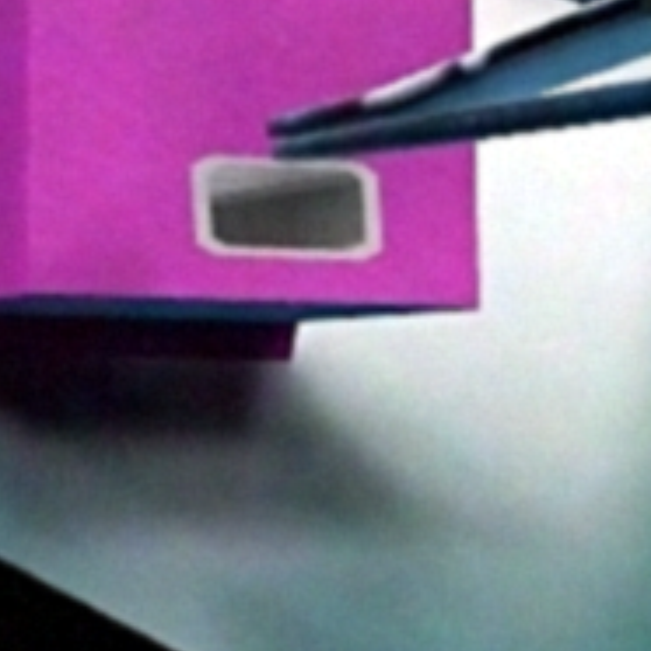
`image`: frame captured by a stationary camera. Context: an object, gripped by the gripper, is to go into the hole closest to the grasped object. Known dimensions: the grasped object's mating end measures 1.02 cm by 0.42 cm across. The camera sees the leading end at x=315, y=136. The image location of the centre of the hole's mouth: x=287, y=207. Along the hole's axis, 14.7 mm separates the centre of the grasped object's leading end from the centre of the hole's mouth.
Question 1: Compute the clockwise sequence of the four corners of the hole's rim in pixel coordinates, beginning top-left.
x=208, y=163, x=364, y=170, x=365, y=251, x=209, y=245
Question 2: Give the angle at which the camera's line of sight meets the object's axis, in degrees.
26
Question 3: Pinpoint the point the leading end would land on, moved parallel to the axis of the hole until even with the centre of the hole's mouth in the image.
x=218, y=156
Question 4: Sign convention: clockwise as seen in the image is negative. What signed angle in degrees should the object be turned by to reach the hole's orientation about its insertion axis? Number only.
-9
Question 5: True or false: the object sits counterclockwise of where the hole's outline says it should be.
True.
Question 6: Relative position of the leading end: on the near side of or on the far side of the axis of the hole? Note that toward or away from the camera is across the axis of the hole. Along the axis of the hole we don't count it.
Near side
